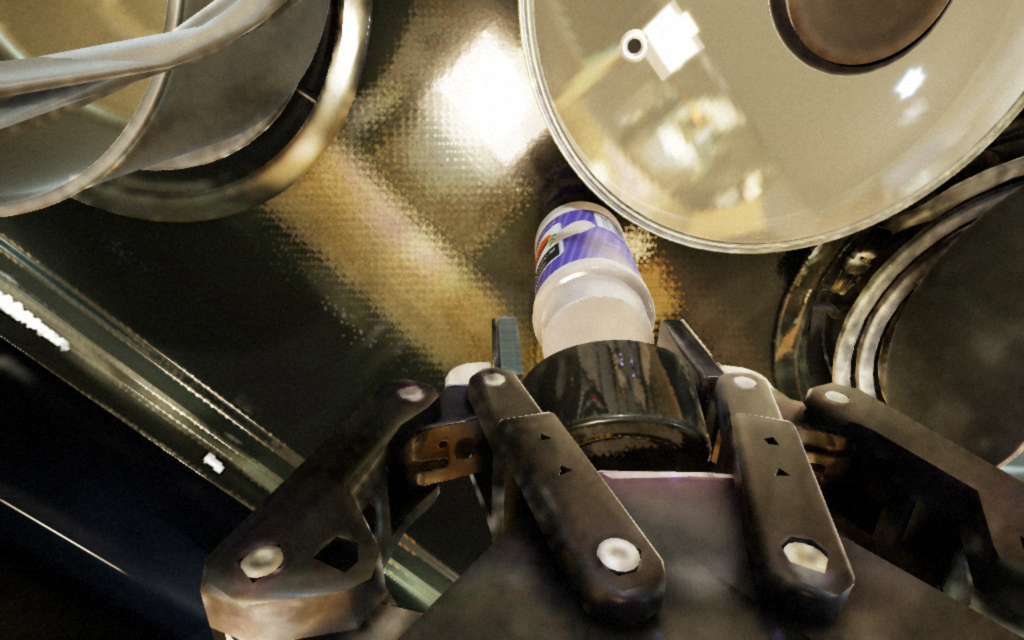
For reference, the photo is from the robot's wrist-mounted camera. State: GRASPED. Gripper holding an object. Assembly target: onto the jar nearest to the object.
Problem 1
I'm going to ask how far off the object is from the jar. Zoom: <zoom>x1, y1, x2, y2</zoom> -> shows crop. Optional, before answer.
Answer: <zoom>410, 80, 870, 540</zoom>
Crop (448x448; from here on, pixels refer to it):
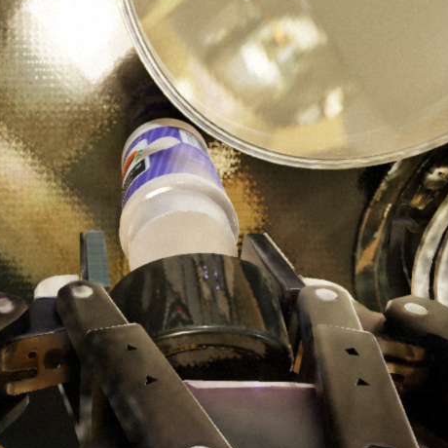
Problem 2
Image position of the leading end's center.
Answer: (190, 304)
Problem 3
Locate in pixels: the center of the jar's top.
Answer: (182, 259)
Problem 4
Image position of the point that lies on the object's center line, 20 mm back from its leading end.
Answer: (200, 374)
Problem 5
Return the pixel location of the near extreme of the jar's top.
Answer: (174, 211)
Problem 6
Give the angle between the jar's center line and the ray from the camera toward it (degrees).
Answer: 30.9°
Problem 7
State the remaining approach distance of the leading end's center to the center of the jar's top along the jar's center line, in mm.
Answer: 44 mm
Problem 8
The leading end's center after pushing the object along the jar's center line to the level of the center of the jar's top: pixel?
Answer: (177, 228)
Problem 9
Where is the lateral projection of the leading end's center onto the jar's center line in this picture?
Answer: (196, 341)
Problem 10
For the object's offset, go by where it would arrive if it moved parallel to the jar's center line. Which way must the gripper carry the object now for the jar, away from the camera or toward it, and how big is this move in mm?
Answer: Away from the camera, 13 mm.
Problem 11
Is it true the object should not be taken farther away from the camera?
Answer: No
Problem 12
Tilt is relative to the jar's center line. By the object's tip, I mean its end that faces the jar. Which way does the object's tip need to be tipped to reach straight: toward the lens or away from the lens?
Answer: Away from the lens, by 21.8°.
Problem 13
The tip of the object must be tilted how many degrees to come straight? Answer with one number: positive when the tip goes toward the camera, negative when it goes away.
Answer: -21.8°
